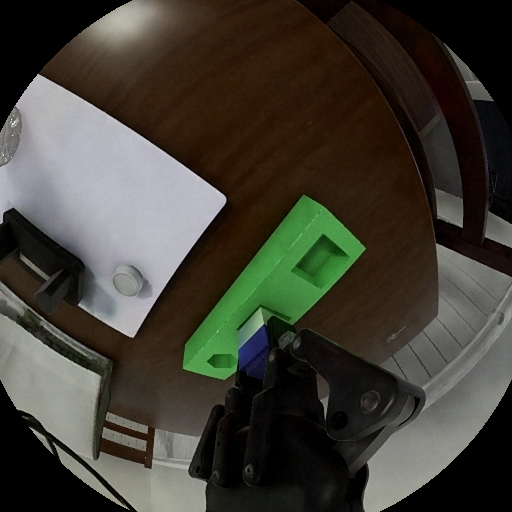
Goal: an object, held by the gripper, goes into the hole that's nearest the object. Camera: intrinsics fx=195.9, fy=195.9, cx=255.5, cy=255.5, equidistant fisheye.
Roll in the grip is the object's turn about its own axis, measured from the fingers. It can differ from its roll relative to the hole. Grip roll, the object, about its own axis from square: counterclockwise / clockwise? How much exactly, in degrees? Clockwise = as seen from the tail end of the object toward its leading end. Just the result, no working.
clockwise, 2.1 degrees
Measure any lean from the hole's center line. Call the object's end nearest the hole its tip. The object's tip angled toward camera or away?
away
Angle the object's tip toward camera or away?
toward
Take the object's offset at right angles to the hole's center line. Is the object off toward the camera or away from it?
toward
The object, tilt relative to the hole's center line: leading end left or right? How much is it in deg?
right, 0.8 degrees
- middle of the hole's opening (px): (264, 324)
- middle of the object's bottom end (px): (264, 327)
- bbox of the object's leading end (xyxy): [237, 306, 290, 345]
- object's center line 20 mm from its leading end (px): (267, 345)
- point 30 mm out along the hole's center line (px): (270, 353)
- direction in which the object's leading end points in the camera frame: [-0.10, -0.36, 0.93]
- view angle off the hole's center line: 50.1 degrees
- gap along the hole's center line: 5.4 mm
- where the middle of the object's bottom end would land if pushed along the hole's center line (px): (263, 322)
